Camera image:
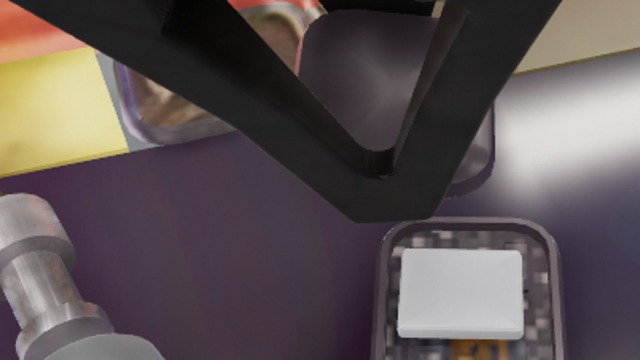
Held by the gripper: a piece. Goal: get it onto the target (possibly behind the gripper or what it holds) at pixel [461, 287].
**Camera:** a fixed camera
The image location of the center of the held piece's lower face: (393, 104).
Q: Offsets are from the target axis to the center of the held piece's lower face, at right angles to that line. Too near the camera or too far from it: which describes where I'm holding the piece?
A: Too far from it.
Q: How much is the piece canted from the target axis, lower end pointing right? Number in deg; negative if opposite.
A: -6
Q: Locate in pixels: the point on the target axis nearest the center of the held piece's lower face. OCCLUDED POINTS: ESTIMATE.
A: (463, 172)
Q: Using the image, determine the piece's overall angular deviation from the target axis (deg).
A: 6
